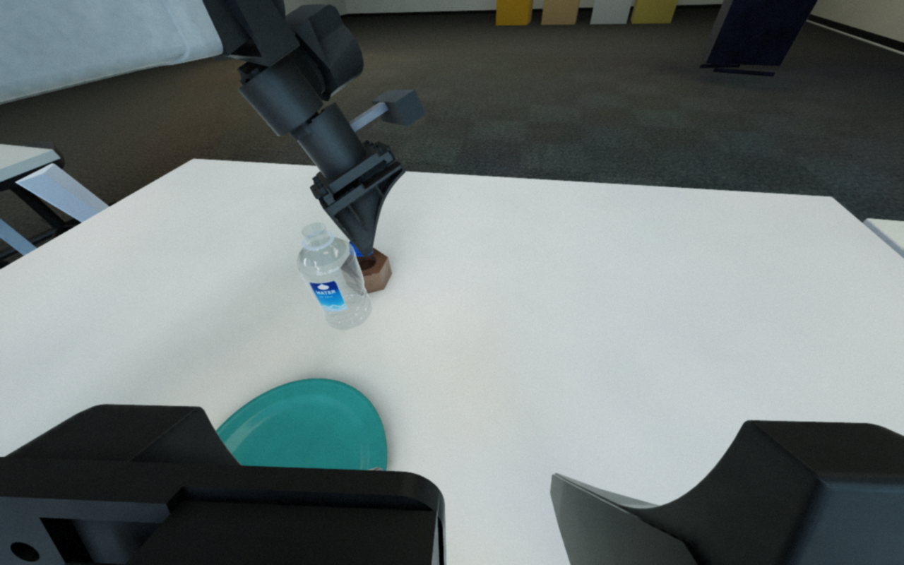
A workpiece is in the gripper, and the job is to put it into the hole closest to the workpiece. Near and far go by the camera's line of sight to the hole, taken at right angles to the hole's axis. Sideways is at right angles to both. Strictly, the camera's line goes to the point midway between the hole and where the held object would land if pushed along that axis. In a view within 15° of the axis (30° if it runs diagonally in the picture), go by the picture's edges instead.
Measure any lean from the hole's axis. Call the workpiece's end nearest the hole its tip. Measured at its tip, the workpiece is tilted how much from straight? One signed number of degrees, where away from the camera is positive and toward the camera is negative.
-15.0°

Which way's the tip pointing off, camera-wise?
Toward the camera.

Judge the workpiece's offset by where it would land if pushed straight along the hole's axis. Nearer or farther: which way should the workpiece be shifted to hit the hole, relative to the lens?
Nearer

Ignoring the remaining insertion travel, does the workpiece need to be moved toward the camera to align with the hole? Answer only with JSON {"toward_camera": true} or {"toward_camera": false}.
{"toward_camera": true}

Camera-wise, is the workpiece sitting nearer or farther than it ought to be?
farther

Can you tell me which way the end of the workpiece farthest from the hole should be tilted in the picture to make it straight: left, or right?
Left
